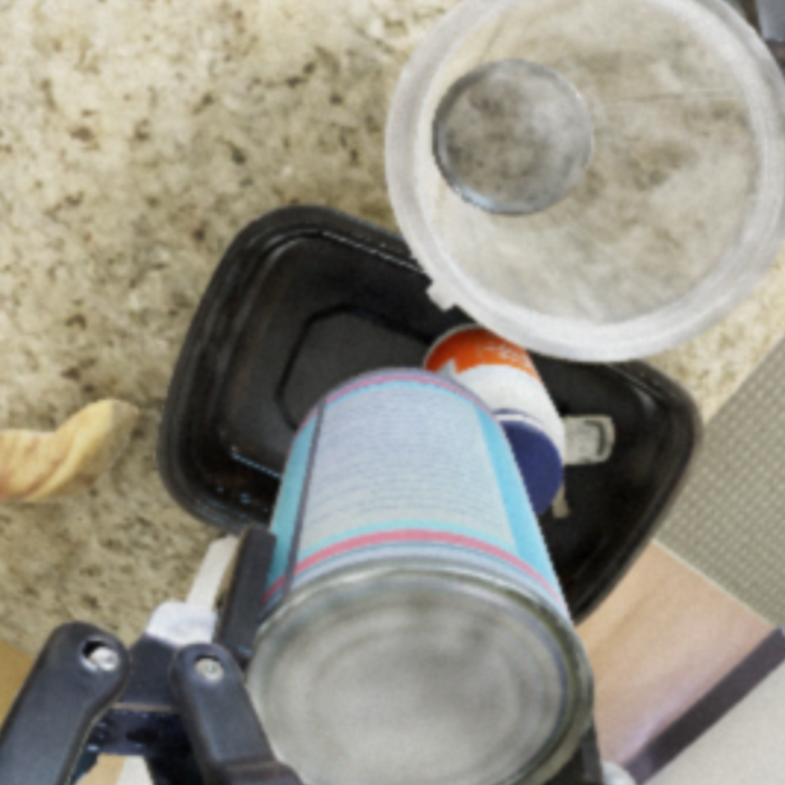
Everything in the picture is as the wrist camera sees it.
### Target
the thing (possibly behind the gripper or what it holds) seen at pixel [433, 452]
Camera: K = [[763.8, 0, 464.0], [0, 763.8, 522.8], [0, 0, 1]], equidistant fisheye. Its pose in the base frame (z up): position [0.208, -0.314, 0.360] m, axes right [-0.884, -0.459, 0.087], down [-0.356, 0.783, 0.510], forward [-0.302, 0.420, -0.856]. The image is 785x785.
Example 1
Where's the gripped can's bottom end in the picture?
(399, 471)
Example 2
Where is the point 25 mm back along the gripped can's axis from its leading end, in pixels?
(401, 508)
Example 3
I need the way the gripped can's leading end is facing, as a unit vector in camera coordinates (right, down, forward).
[-0.09, -0.50, 0.86]
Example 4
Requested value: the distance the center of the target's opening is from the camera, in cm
32.4 cm
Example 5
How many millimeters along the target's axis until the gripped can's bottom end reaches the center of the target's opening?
Can't tell exactly at this size: about 56 to 90 mm. A closer look would help.
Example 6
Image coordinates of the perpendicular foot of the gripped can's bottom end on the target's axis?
(444, 541)
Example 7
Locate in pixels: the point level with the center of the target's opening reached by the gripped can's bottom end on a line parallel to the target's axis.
(398, 393)
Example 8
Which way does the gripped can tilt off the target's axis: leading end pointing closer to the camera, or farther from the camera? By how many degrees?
1° farther
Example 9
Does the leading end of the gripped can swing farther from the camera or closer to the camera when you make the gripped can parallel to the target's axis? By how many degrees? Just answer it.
1° closer
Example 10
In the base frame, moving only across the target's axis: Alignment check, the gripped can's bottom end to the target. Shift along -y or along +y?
+y
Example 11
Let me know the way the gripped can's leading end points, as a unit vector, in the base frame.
[0.00, 0.01, -1.00]
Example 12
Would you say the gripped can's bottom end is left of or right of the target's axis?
Left
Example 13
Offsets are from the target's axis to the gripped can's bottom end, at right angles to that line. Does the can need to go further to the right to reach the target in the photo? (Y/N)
Y
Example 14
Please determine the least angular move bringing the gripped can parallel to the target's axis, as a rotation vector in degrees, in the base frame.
[-1, 0, 0]
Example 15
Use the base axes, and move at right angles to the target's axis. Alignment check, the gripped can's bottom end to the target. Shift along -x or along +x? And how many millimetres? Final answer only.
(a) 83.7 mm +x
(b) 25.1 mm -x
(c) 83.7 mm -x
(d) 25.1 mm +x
b
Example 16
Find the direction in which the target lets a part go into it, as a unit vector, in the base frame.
[0.00, 0.00, -1.00]
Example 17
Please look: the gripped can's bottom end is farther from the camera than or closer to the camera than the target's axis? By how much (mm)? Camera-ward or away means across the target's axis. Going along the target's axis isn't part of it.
28.0 mm closer
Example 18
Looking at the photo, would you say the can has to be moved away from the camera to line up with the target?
Yes
